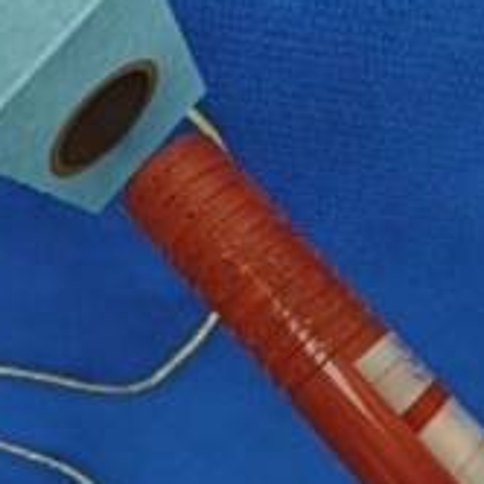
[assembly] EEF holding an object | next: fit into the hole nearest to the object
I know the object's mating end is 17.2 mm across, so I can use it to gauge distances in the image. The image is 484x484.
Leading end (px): (166, 170)
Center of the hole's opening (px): (106, 119)
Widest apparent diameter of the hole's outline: 125 px
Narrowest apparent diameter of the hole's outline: 46 px
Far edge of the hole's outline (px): (122, 133)
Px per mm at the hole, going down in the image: 7.0
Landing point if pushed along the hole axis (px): (110, 124)
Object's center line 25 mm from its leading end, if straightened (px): (297, 279)

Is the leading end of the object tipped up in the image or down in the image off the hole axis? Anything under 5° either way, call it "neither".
Up

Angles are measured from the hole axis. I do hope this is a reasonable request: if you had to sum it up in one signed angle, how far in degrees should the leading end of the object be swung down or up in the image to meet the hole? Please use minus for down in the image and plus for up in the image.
-8°

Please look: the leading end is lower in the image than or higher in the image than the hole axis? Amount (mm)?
0 mm

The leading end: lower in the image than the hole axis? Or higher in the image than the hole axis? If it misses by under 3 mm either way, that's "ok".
ok

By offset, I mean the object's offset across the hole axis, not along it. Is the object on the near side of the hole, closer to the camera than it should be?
No

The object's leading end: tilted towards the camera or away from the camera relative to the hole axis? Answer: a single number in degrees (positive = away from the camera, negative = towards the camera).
+8

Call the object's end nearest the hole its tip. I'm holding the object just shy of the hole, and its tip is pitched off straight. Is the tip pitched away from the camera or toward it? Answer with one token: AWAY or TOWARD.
AWAY
